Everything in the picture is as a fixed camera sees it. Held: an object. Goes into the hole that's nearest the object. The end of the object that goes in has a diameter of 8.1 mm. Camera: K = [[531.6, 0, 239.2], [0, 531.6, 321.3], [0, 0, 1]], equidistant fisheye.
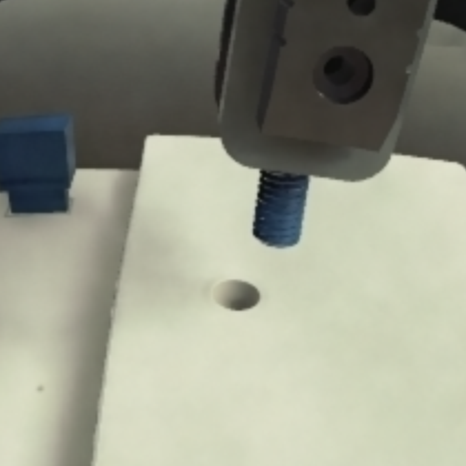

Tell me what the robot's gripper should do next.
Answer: Shift the object 6 mm left and 6 mm farther from the camera. Then push it straight in.
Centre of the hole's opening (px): (235, 294)
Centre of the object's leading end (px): (275, 236)
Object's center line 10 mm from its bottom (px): (284, 181)
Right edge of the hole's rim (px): (259, 297)
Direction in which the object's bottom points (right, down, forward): [-0.09, 0.75, 0.66]

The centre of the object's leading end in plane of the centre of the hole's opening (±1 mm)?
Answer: No
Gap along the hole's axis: 18 mm
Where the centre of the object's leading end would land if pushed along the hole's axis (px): (262, 317)
